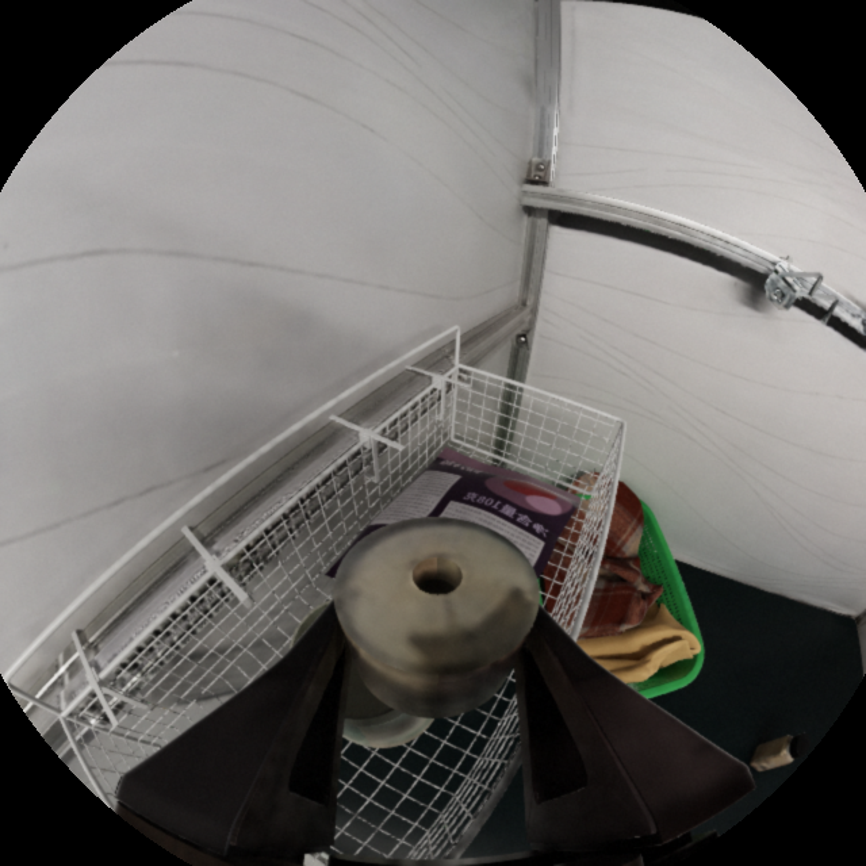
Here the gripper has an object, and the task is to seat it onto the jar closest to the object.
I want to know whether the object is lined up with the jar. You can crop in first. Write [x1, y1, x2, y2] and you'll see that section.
[260, 416, 710, 866]
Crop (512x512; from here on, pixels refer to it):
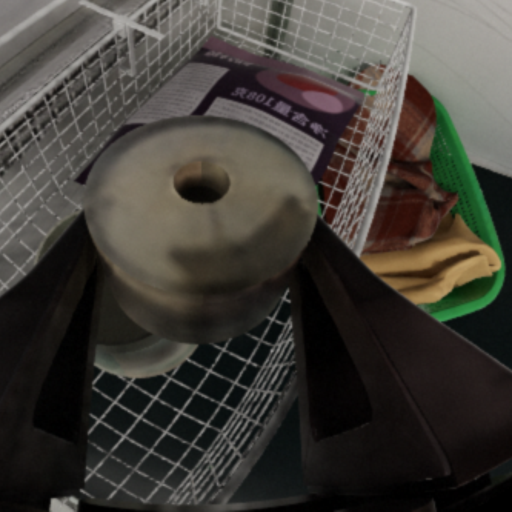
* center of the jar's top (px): (107, 270)
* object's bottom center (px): (197, 262)
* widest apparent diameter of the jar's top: 155 px
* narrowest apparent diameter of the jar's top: 142 px
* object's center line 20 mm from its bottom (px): (199, 223)
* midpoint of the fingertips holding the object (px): (198, 223)
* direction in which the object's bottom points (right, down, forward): [-0.02, 0.90, 0.43]
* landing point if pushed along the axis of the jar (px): (197, 267)
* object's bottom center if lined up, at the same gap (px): (104, 265)

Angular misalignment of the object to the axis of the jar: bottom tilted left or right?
left

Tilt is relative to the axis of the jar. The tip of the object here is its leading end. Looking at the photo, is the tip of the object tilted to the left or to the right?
To the left.

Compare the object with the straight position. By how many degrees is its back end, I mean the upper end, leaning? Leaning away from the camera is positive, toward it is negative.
+11°

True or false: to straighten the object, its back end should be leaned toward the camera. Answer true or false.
true
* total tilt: 12 degrees
